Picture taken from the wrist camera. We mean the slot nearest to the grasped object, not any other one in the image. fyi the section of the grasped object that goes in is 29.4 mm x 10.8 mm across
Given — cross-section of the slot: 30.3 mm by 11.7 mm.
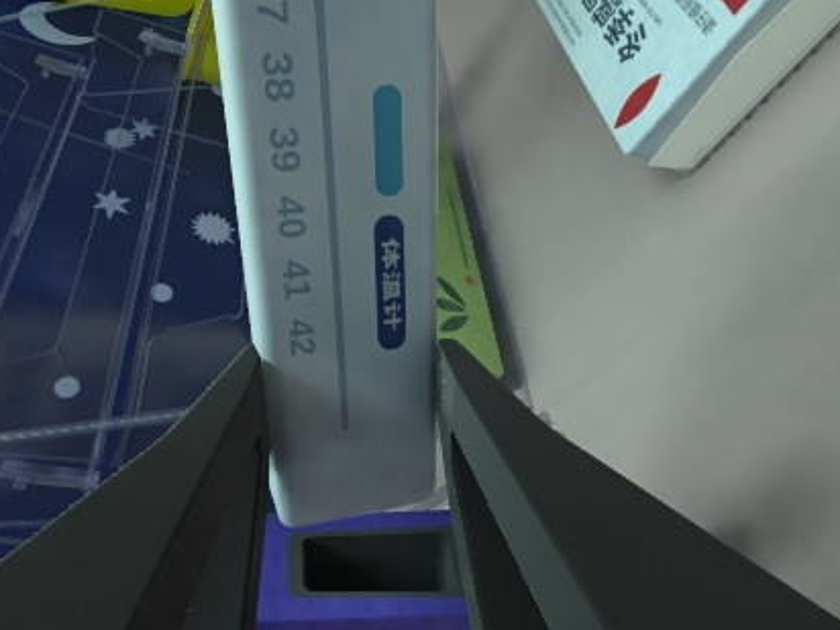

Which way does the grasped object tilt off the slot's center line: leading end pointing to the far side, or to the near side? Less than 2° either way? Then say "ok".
Near side

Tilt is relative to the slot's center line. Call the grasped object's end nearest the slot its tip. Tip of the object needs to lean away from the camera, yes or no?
Yes

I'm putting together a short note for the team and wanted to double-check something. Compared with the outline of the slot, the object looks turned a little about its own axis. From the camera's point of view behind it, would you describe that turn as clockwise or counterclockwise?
Counterclockwise

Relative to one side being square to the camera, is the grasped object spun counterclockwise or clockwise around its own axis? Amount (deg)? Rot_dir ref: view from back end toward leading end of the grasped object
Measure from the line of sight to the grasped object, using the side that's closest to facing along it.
14° counterclockwise

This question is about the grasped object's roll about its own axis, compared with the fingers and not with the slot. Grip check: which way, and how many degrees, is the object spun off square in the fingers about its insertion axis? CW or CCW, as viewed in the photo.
CCW 15°

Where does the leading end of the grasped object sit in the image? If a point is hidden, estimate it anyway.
[354, 500]

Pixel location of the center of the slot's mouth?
[376, 563]

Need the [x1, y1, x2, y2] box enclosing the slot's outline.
[302, 532, 455, 592]

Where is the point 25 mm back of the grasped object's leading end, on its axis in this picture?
[348, 390]

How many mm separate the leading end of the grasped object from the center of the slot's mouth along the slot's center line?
22 mm

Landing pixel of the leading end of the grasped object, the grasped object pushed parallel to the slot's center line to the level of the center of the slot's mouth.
[359, 564]

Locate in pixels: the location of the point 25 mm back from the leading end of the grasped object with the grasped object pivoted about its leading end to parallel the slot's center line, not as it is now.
[348, 410]

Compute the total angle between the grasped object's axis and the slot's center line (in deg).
10
